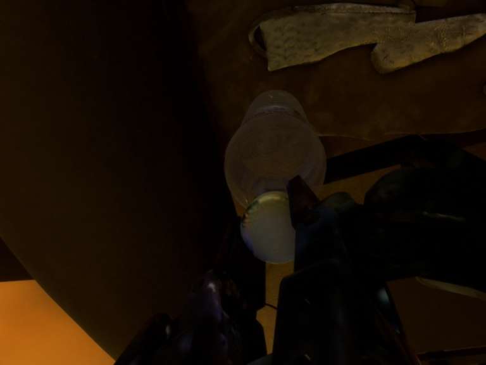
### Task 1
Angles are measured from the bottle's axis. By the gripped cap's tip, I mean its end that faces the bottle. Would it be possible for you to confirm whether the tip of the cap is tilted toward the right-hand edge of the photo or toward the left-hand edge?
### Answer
It is tilted toward the right-hand edge.
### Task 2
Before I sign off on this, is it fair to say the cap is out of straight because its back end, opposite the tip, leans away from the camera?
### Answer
No
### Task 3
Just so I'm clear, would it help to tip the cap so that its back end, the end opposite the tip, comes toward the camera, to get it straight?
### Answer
No
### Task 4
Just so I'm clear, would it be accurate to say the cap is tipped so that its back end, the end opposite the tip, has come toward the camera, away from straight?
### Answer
Yes
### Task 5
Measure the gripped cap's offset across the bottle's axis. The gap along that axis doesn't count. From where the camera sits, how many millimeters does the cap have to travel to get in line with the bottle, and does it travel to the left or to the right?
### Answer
1.7 mm, to the left
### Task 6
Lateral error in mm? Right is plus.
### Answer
1.7 mm
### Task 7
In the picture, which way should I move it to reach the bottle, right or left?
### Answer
left
